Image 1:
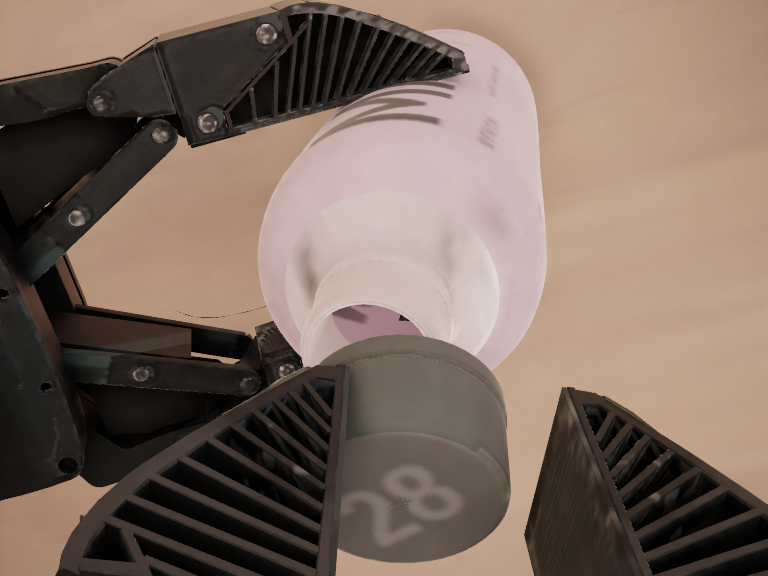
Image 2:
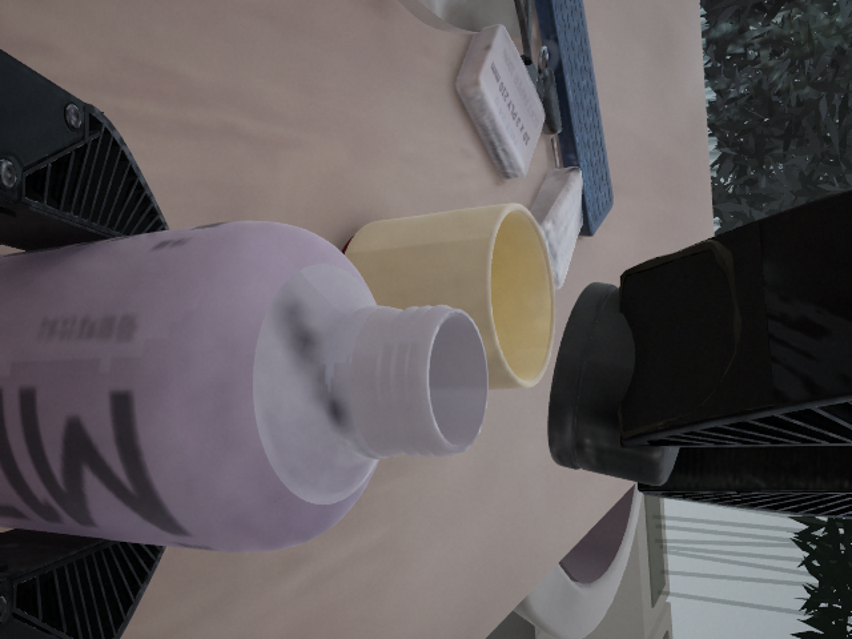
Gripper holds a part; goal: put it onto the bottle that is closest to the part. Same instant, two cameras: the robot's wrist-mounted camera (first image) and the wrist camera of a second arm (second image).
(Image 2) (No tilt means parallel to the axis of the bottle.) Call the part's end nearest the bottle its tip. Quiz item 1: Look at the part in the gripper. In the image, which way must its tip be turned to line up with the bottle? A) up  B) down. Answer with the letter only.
B
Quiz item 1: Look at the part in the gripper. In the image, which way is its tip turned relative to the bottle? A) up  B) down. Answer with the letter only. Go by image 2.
A
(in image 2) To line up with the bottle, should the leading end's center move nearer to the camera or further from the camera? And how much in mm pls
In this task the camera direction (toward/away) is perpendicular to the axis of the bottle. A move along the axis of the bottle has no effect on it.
nearer, 8.3 mm
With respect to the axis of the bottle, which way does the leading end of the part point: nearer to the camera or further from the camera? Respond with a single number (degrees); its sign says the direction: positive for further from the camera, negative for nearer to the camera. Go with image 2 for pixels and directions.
-4
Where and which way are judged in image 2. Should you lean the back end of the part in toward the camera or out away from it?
toward
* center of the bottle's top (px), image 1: (369, 360)
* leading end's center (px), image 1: (402, 409)
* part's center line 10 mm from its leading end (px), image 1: (401, 461)
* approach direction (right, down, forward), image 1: [0.15, -0.44, 0.89]
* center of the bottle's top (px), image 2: (459, 380)
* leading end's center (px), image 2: (576, 373)
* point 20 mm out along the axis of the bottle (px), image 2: (576, 379)
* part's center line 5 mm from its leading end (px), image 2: (606, 379)
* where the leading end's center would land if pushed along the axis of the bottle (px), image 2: (480, 374)
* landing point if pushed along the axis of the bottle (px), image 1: (415, 350)
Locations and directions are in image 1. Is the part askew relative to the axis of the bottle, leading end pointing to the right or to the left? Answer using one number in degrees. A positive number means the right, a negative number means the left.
-9
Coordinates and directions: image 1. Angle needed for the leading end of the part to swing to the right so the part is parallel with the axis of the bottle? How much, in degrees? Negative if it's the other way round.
9
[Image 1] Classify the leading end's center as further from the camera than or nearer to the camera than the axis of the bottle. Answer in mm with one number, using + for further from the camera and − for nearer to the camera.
-4.5
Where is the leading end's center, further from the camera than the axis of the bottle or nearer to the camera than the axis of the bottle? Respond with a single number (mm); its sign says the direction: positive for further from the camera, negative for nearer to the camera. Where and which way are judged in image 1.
-4.5
